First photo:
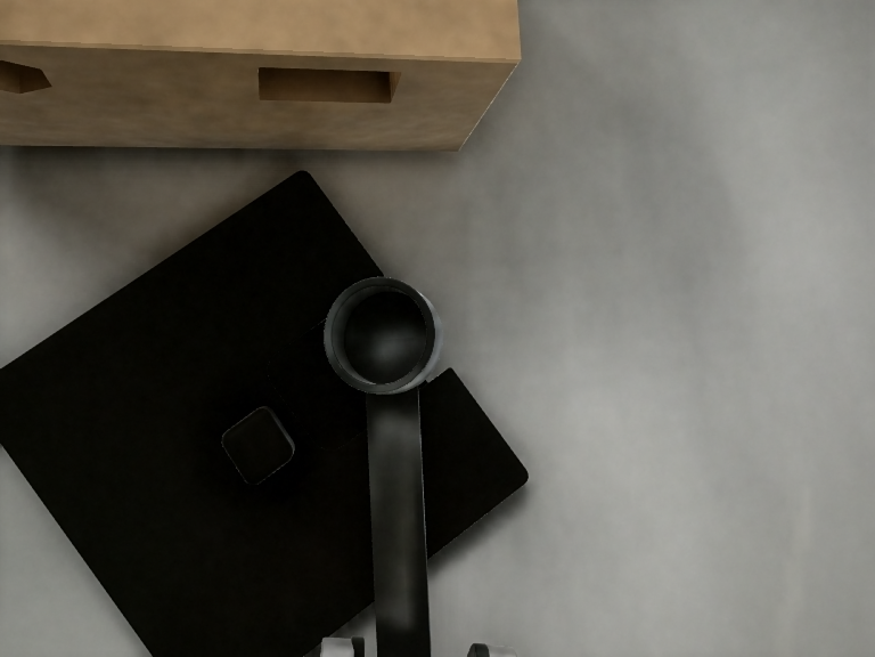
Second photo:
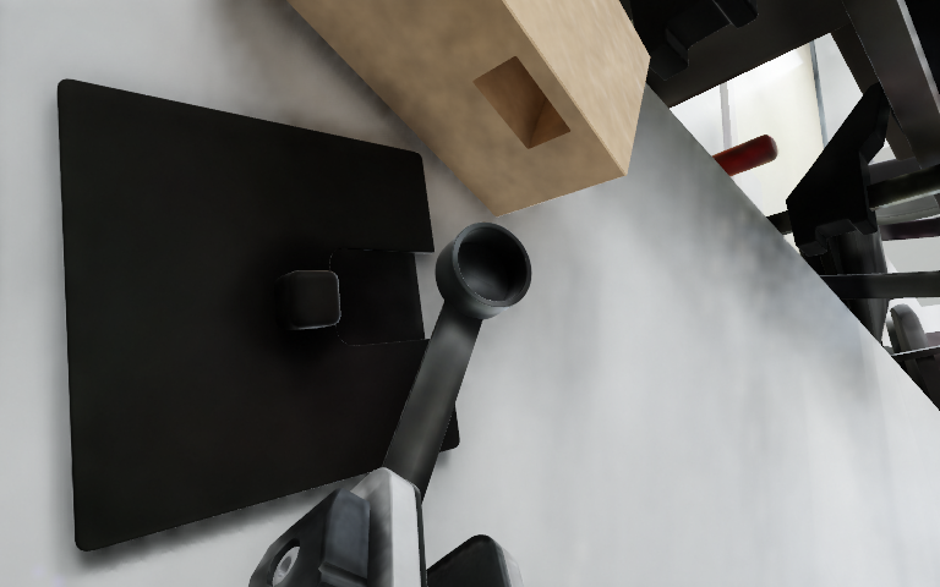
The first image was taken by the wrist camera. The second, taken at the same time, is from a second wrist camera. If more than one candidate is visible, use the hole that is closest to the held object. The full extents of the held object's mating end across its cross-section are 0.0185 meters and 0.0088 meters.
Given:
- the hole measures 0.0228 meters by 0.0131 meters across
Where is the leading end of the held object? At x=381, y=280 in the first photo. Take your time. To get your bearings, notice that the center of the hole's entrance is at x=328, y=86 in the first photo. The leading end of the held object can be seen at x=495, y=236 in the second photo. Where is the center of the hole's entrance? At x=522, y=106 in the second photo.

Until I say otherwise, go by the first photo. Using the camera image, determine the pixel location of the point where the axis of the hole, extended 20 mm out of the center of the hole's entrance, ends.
x=333, y=204

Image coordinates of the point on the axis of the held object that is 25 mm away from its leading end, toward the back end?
x=390, y=430

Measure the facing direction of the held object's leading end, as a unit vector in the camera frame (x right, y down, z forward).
[-0.06, -0.99, 0.10]

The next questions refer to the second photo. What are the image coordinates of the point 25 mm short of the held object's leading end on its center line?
x=462, y=336

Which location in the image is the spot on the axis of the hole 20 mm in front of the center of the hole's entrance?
x=500, y=167

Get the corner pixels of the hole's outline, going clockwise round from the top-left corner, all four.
x=471, y=81, x=515, y=55, x=571, y=131, x=527, y=149

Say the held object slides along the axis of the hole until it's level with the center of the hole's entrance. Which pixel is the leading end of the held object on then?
x=529, y=135

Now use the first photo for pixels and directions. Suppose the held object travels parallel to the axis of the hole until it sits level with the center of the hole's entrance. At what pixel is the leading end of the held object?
x=372, y=95

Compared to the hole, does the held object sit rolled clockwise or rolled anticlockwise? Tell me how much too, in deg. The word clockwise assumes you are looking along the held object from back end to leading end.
21.0° anticlockwise

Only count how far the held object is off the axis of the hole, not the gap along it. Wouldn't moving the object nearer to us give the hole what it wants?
Yes

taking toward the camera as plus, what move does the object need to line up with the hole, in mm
+4.2 mm

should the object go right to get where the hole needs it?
no

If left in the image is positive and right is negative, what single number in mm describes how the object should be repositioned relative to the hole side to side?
+7.4 mm
